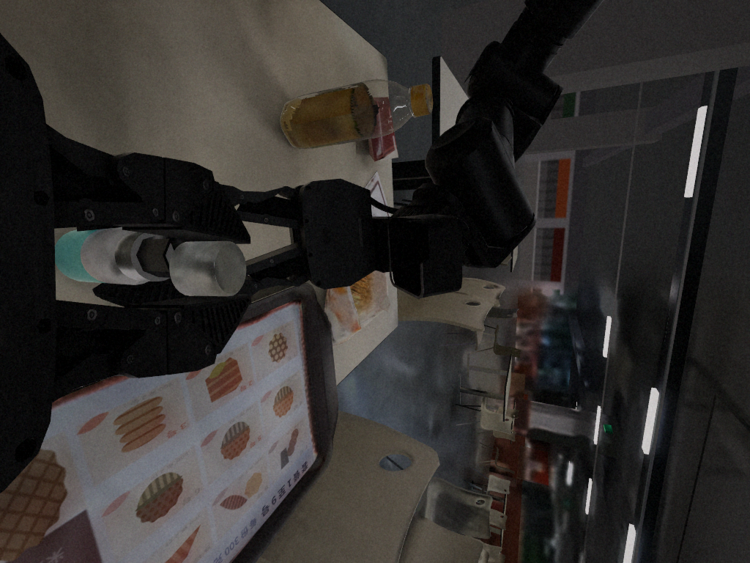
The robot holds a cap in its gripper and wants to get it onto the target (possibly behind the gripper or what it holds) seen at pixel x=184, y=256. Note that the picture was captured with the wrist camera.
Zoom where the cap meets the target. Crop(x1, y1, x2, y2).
crop(150, 200, 260, 310)
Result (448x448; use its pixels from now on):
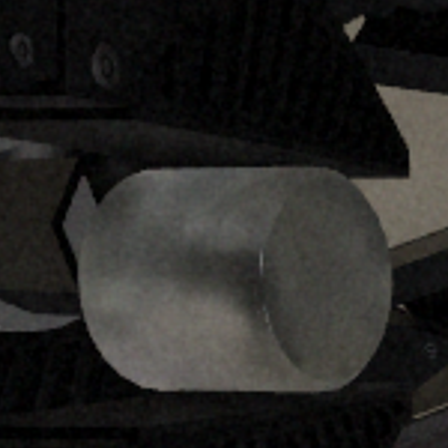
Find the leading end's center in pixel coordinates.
(166, 279)
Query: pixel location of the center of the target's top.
(140, 228)
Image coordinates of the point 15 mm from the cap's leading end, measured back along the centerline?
(262, 279)
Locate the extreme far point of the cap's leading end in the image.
(243, 279)
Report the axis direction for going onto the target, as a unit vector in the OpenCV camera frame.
[-0.91, -0.03, 0.42]
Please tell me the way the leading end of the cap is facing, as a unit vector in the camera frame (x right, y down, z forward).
[-0.98, -0.01, 0.22]
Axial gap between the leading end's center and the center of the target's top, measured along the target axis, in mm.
5.2 mm
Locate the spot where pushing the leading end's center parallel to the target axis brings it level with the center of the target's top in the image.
(141, 279)
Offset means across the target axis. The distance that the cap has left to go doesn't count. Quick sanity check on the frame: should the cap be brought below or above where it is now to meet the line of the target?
Above
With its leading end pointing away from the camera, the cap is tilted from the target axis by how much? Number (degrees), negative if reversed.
-13
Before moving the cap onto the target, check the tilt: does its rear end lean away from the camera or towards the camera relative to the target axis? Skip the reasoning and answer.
away
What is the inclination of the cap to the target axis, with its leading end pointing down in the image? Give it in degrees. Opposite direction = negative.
1
